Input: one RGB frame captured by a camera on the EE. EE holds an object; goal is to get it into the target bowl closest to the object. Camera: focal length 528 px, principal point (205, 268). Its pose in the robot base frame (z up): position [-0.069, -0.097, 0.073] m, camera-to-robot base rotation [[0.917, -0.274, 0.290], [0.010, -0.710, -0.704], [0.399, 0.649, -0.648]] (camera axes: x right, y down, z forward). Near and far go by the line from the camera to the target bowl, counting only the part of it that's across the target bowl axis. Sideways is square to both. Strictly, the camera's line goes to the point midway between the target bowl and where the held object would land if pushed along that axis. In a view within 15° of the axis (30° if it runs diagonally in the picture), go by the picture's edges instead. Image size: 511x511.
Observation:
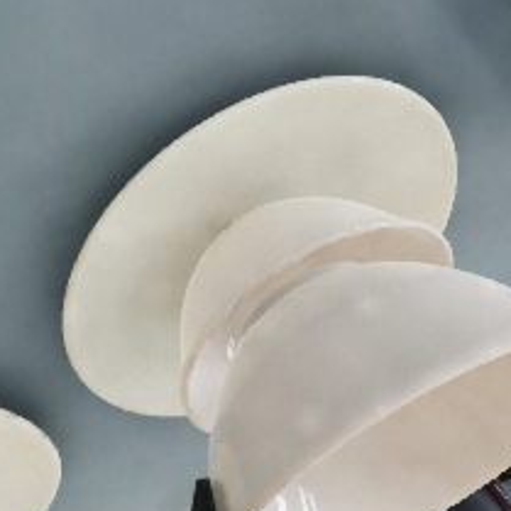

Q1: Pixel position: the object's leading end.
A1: (308, 321)
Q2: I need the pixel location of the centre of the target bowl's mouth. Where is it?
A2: (323, 345)
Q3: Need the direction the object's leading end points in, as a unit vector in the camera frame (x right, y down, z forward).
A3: [-0.38, -0.66, 0.65]
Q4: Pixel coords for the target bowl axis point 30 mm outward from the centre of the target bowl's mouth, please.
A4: (372, 413)
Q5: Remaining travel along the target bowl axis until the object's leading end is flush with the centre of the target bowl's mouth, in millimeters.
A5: 5.0 mm
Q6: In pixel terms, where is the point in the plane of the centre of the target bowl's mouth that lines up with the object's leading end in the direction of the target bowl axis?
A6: (300, 310)
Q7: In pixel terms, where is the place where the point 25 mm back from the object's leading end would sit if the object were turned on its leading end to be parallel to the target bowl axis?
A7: (353, 383)
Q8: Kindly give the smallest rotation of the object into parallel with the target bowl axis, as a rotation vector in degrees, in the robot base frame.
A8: [0, 1, 0]
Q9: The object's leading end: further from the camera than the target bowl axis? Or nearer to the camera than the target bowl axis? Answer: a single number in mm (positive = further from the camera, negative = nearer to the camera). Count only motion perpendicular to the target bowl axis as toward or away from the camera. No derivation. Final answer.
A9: -29.2
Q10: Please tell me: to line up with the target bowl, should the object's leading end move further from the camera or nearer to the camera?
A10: Further
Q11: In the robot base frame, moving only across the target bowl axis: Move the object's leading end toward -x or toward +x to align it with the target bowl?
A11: +x
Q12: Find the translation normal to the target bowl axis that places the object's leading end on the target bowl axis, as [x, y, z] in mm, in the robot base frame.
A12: [13.8, -25.7, 0.0]
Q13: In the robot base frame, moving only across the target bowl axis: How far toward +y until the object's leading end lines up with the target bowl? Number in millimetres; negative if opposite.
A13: -25.7
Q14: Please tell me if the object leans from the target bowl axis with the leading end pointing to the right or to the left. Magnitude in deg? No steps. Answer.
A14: 1° right
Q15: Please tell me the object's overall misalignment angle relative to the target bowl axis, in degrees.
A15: 1
